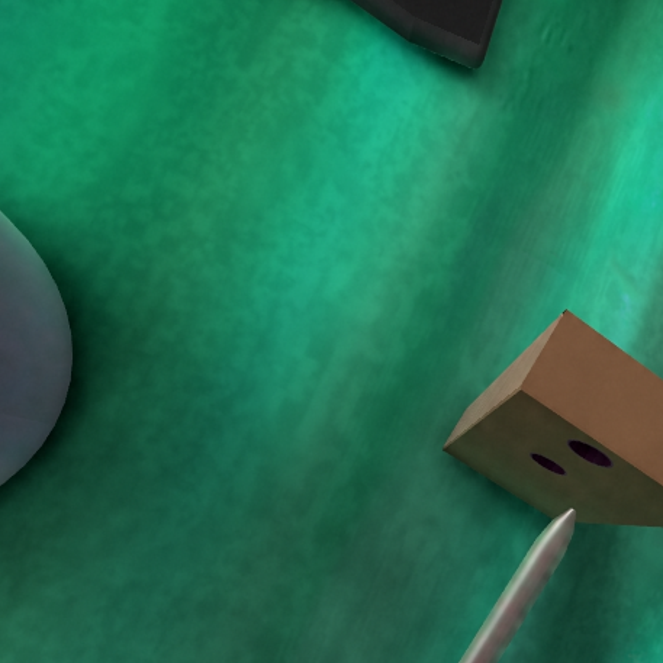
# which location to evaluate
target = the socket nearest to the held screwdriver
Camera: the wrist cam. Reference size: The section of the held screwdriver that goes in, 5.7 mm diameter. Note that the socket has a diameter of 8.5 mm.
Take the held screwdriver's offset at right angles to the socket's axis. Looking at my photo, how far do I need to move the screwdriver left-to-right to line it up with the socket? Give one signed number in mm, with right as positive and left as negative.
-2.3 mm
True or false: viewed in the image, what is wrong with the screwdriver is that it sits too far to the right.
True
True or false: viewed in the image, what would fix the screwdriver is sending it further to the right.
False
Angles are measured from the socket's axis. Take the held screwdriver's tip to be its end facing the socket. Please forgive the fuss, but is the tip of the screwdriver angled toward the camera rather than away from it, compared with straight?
Yes
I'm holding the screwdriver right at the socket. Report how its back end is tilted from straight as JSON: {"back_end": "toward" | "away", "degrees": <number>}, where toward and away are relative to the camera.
{"back_end": "away", "degrees": 5.1}
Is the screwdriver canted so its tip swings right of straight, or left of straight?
Right
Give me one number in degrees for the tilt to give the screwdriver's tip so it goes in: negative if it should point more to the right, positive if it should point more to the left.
+3.3°
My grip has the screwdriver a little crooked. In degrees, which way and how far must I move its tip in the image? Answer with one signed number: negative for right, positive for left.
3.3°
